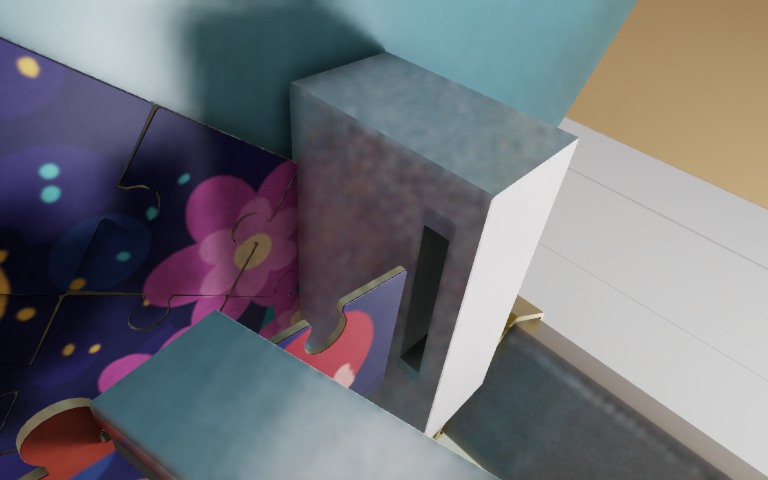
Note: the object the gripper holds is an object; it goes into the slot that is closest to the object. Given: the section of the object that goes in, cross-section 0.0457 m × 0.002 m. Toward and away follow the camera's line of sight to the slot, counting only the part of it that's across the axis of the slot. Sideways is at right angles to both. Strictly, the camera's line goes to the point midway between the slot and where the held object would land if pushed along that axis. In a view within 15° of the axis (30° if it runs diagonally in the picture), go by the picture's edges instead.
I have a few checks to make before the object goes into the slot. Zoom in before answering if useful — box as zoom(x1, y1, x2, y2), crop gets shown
zoom(260, 200, 540, 480)
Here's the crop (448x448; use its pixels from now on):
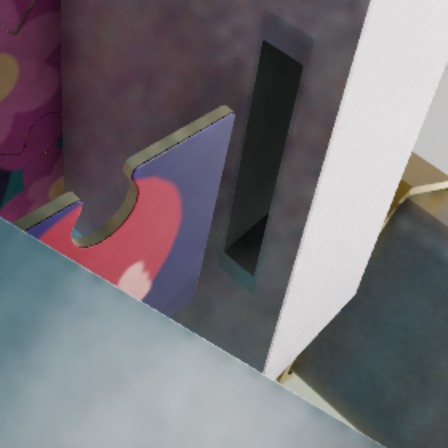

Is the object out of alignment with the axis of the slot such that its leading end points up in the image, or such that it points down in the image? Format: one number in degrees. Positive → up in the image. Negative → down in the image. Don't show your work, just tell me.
-4.7

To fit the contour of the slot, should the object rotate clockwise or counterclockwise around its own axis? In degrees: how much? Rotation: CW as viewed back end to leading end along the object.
Counterclockwise, 0.8°

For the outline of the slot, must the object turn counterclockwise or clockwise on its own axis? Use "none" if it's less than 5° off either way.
none

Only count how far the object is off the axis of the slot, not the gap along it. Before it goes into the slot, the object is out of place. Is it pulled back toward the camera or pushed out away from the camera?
Pushed out

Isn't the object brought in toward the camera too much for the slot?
No

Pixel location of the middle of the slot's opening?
[257, 172]

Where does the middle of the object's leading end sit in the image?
[208, 211]

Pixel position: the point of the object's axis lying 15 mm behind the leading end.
[134, 261]

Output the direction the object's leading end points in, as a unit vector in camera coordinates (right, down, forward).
[0.73, -0.37, 0.58]

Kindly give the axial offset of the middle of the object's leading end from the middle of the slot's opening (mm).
9 mm

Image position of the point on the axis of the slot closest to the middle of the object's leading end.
[218, 204]

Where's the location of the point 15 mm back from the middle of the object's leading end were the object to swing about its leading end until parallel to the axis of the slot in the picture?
[138, 268]

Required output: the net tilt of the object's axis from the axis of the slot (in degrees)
4.8°
